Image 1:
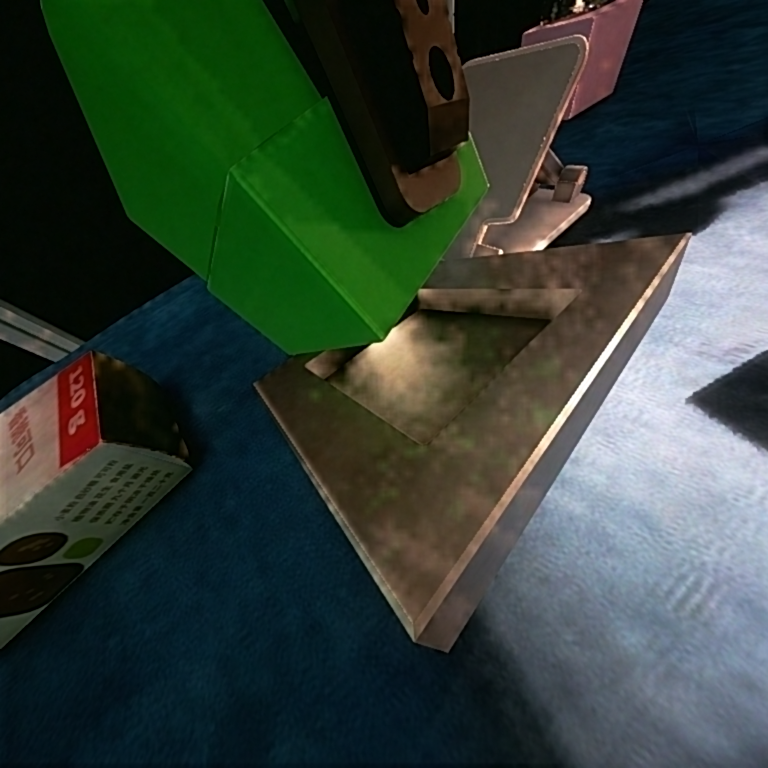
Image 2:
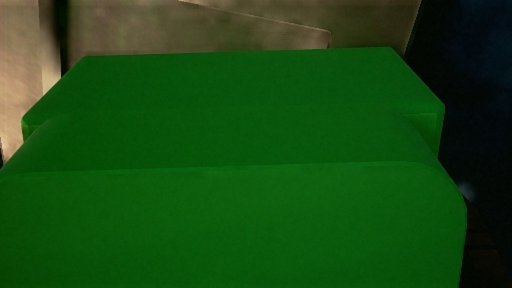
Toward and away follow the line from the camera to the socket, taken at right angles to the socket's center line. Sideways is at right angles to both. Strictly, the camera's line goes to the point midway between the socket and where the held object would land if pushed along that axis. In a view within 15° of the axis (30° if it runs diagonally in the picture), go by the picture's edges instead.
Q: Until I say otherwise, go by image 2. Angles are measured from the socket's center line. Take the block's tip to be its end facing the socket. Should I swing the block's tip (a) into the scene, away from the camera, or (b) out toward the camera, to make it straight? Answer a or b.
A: b
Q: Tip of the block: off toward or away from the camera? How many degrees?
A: Away, 16°
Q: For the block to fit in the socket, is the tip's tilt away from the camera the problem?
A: Yes
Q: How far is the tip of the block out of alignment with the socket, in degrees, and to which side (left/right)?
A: 5 degrees, left
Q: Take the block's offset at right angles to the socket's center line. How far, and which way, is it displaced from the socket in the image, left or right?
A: 20 mm right
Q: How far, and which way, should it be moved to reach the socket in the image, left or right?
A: 20 mm left
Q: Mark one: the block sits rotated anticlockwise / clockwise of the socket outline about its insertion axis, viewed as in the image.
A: anticlockwise
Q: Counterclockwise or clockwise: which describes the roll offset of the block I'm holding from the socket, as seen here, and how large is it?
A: Counterclockwise, 10°.
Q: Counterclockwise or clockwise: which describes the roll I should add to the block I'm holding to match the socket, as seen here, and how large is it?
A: Clockwise, 10°.
